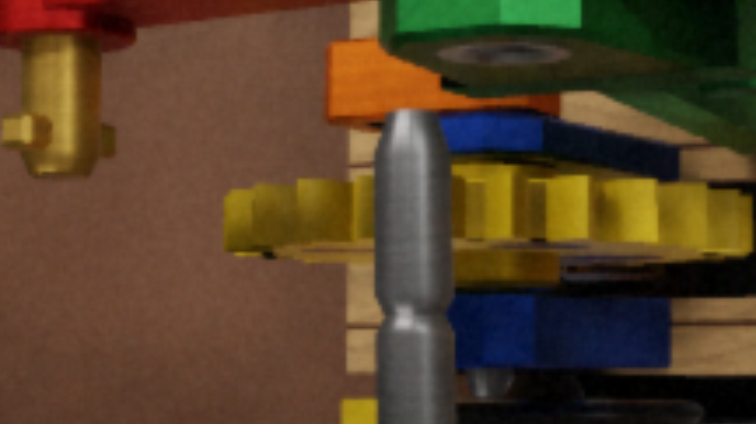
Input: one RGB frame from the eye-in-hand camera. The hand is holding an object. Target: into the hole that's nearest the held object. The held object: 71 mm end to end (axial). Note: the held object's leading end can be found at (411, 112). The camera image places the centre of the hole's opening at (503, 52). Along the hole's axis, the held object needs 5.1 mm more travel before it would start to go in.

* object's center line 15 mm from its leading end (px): (414, 280)
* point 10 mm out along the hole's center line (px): (504, 165)
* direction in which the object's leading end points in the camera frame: [-0.02, -0.99, 0.12]
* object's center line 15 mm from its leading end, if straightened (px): (411, 280)
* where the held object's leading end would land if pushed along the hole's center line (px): (411, 56)
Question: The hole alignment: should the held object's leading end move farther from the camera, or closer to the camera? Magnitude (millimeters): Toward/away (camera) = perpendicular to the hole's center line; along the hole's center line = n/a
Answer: 1.7 mm closer
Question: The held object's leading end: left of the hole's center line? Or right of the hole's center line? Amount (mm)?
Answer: 8.2 mm left
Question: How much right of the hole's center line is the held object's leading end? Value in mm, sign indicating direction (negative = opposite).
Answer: -8.2
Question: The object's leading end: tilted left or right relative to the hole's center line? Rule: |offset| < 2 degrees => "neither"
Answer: neither
